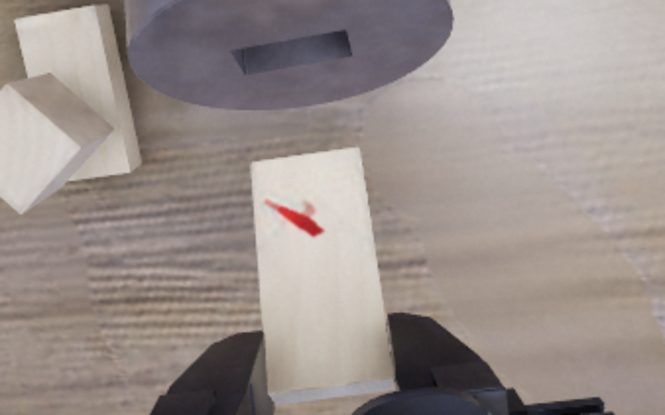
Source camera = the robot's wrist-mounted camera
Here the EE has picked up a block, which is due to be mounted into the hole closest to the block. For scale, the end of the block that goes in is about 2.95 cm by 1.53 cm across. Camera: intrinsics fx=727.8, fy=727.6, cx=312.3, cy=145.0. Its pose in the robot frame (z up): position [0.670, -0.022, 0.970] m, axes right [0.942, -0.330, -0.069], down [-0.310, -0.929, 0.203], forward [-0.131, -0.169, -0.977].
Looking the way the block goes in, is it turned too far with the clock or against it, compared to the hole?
With it
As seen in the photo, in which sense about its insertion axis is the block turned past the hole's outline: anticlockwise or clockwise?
clockwise
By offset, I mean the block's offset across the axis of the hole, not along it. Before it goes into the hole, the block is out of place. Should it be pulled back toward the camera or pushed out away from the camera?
Pulled back
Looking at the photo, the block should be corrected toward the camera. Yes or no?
Yes
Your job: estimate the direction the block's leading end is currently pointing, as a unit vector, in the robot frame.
[0.10, 0.76, -0.64]
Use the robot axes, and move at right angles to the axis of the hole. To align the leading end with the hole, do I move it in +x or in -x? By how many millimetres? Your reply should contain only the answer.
+x, 0.8 mm
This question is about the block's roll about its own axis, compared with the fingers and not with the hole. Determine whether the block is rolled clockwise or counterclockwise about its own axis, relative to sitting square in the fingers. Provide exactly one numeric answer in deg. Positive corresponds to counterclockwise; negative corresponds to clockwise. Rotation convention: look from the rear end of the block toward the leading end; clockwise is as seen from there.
1
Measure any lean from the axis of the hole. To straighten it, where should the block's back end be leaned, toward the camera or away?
It should be leaned away from the camera.
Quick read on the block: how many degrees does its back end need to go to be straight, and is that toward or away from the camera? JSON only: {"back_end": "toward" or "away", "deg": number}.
{"back_end": "away", "deg": 12}
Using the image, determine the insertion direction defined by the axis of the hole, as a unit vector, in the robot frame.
[0.14, 0.87, -0.47]
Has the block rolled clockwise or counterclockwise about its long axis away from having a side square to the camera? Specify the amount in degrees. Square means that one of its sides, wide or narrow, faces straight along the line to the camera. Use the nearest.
counterclockwise, 2 degrees
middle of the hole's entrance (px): (293,53)
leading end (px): (306,166)
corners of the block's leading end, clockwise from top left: (249,160), (359,145), (360,171), (257,185)
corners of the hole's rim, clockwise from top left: (229,50), (346,29), (352,56), (245,75)
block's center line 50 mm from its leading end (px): (329,348)
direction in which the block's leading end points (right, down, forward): [-0.11, -0.87, 0.49]
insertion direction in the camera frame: [-0.12, -0.95, 0.29]
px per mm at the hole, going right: 3.5
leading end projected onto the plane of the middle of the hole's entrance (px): (293,58)
